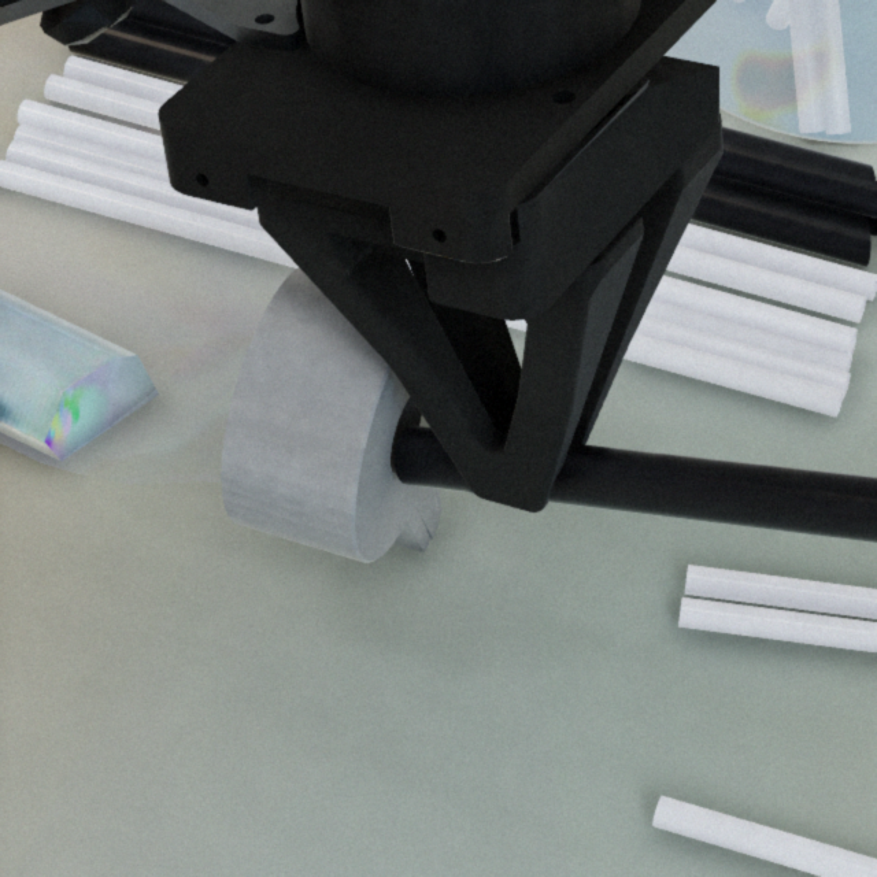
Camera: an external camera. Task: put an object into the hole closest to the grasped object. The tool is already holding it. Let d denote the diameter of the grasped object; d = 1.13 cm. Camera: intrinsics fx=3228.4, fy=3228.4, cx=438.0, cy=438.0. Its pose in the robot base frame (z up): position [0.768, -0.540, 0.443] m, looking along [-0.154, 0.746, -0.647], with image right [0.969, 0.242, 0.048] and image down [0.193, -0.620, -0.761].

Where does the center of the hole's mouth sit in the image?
[406, 432]
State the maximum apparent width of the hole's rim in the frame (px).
85 px
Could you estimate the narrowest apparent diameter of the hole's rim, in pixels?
22 px
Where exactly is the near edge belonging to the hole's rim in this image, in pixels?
[395, 429]
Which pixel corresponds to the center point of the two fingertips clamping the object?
[523, 487]
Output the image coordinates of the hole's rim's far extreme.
[417, 435]
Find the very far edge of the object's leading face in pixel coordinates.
[427, 458]
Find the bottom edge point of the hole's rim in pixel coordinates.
[394, 473]
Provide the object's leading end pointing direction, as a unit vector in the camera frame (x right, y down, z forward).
[-0.83, -0.09, 0.55]
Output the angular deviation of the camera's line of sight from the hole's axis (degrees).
75°
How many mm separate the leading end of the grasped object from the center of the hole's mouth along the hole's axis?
2.3 mm
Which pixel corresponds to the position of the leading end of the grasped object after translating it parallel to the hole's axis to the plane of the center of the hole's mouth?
[399, 452]
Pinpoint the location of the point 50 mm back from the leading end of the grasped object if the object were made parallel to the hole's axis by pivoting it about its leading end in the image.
[659, 528]
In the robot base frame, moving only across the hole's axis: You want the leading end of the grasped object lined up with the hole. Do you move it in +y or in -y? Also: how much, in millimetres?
+y, 3.2 mm
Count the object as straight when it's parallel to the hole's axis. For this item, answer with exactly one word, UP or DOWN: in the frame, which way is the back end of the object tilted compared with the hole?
UP
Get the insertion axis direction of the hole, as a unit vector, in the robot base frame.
[-0.99, 0.13, 0.00]
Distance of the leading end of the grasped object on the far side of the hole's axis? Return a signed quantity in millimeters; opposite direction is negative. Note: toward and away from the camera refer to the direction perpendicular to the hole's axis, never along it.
-0.8
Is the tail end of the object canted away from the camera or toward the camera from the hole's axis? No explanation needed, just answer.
Toward
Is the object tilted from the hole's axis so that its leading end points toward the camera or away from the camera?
Away
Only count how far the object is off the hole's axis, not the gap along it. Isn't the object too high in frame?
No
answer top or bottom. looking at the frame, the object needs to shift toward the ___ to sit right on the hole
top
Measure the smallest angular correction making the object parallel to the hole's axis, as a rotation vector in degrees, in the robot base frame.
[2, 19, 9]
